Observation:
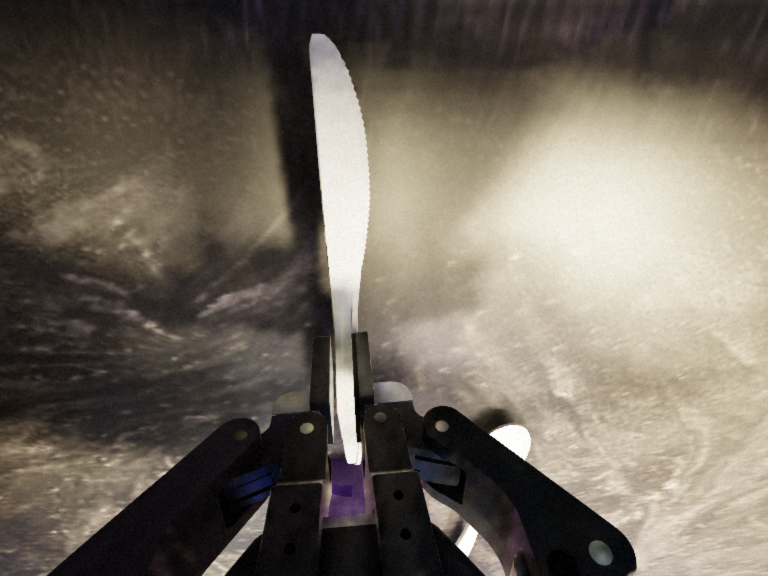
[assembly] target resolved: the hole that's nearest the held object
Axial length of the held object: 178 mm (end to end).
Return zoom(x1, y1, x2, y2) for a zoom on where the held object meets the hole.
zoom(270, 400, 420, 550)
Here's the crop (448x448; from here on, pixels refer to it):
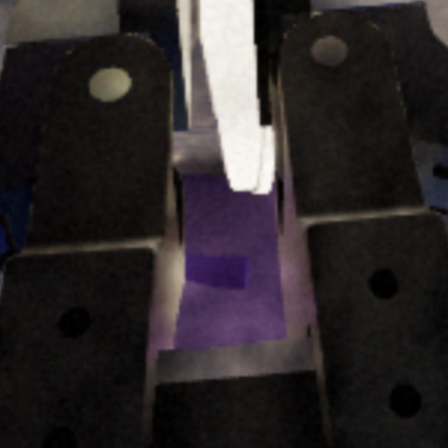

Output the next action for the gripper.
Tilt the held object's back end 8° right, pivoting on its leading end. Move the held object 4.3 mm left. Then guide it straight in.

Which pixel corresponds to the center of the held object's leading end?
(250, 186)

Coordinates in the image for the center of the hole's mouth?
(211, 271)

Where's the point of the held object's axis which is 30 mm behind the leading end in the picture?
(244, 53)

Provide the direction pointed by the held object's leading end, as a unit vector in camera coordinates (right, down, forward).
[-0.01, 0.88, 0.48]

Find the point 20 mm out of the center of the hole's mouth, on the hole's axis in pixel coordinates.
(223, 192)

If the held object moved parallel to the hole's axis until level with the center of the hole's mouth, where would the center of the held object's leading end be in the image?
(235, 280)
